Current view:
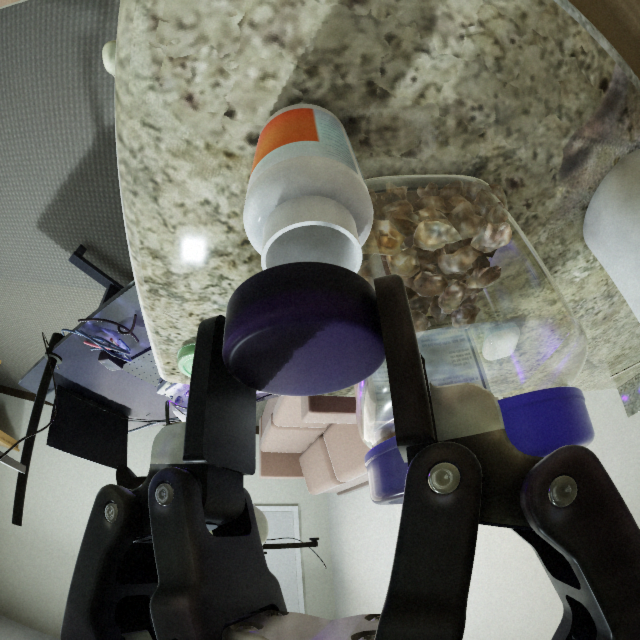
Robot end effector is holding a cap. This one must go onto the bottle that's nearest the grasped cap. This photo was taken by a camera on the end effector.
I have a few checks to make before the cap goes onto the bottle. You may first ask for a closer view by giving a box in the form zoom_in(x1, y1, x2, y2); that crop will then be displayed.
zoom_in(170, 130, 480, 440)
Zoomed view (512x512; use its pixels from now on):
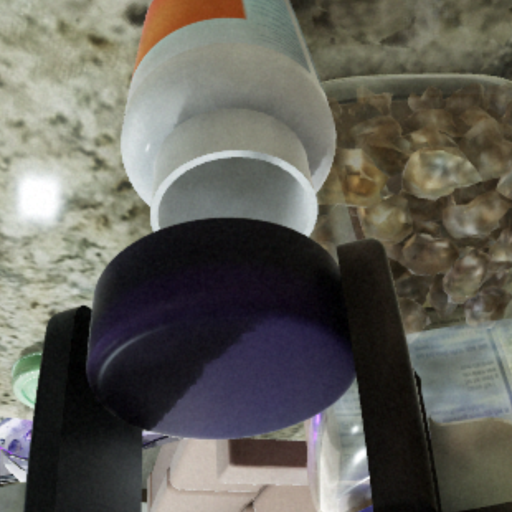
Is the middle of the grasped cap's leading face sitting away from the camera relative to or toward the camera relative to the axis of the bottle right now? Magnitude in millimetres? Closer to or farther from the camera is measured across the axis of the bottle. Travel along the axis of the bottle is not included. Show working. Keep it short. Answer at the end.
Leading end at (219, 306), bottle at (234, 218)
Gap along the axis ≈ 27.8 mm
Pushed straight on, it lands at (215, 192)
Its miss has a component of 27.1 px toward the camera
Scale that way ≈ 3.74 px/mm
Offset = 27.1 / 3.74 = 7.2 mm
=> 7.2 mm toward
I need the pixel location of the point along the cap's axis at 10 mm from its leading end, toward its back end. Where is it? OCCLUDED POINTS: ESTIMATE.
(224, 360)
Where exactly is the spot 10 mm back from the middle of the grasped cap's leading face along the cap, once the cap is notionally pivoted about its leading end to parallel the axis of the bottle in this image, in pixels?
(222, 360)
